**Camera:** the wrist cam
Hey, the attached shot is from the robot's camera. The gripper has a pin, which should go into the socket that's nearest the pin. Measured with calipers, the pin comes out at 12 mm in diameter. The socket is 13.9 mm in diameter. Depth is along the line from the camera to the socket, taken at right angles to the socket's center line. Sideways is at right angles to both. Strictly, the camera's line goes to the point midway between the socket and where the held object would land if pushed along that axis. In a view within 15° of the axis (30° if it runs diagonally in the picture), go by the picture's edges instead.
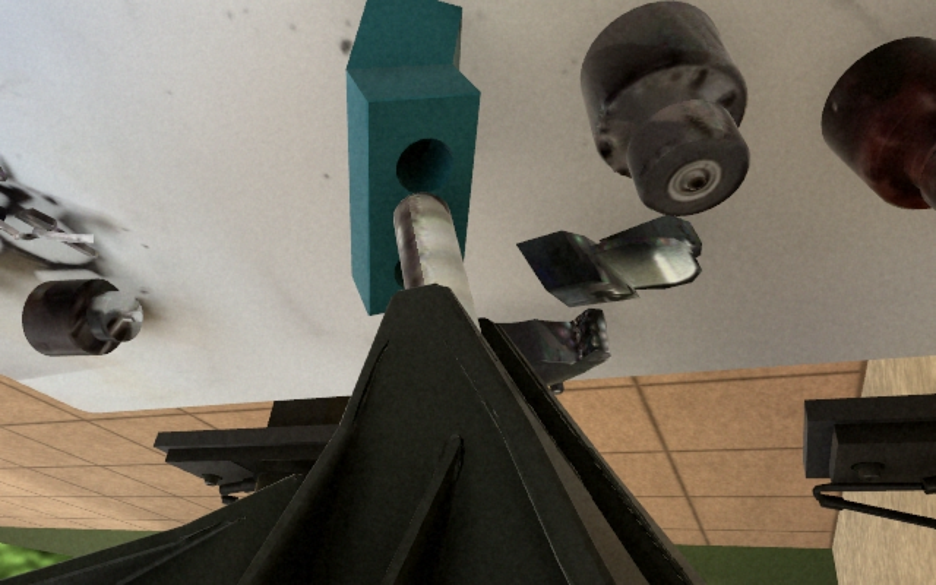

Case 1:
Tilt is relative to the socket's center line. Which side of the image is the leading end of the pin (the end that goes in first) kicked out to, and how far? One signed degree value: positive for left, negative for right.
-13°
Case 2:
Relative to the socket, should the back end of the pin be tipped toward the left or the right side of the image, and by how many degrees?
Toward the right side, 13 degrees
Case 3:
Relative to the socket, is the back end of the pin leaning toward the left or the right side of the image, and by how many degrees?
Toward the left side, 13 degrees
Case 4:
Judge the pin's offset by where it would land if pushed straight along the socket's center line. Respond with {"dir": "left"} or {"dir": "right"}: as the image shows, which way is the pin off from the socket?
{"dir": "left"}
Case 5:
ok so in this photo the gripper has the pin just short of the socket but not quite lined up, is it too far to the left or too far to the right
too far to the left
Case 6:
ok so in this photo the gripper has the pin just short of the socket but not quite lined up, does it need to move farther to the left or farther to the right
farther to the right
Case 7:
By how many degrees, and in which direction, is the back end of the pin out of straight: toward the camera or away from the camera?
4°, away from the camera
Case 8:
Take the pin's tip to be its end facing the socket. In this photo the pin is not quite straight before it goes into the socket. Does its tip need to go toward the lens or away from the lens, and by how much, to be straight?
Away from the lens, 4°
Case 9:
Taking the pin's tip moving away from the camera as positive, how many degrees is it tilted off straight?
-4°
